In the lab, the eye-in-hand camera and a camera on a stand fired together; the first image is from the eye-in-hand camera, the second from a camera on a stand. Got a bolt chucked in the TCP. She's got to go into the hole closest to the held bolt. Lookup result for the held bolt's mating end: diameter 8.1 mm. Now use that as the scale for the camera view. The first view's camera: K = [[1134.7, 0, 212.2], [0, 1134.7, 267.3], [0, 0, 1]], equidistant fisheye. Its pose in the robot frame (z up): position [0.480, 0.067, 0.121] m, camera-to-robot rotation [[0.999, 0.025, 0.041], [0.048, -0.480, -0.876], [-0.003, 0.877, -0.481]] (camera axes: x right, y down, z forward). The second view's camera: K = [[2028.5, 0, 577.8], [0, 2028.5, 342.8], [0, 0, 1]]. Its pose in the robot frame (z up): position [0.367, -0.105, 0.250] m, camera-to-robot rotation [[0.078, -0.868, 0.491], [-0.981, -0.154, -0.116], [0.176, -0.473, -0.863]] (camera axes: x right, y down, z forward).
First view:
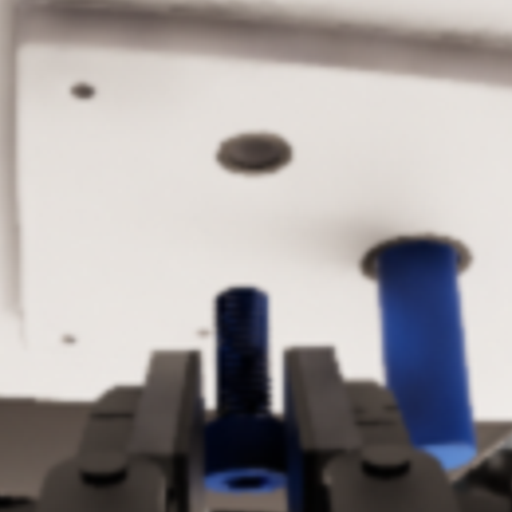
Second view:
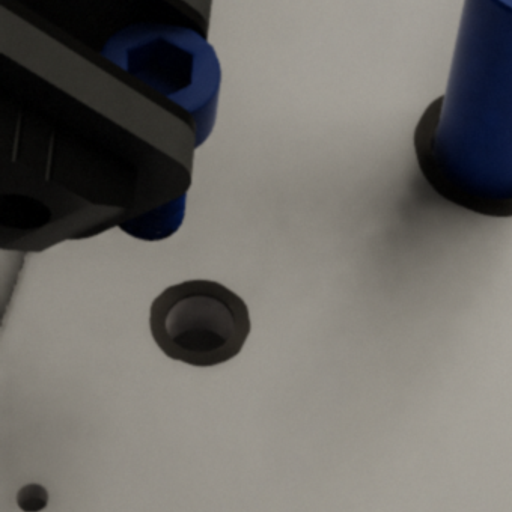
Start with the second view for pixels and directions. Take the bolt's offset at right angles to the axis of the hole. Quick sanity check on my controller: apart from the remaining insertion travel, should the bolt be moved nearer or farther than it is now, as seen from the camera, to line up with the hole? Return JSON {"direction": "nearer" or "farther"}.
{"direction": "farther"}
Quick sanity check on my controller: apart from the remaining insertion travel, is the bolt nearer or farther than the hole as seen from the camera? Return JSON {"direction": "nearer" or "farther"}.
{"direction": "nearer"}
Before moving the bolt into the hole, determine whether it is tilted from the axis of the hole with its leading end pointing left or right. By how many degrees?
left, 3°
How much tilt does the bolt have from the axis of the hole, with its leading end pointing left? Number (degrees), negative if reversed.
3
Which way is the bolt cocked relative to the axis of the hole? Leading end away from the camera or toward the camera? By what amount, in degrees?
toward, 1°
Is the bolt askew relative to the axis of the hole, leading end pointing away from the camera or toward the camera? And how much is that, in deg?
toward, 1°
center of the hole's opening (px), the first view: x=254, y=154
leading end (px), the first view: x=241, y=296
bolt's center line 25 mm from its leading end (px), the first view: x=245, y=459
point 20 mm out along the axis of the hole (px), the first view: x=256, y=260
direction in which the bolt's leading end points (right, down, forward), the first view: [-0.01, -0.90, 0.44]
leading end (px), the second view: x=148, y=213
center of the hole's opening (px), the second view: x=200, y=322
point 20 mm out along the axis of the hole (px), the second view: x=202, y=242
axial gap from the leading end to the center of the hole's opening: 0.0295 m
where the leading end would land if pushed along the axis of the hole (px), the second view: x=150, y=334
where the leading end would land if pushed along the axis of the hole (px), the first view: x=239, y=133
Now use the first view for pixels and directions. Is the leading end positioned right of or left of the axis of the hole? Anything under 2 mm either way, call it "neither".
left
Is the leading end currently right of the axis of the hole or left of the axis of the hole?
left
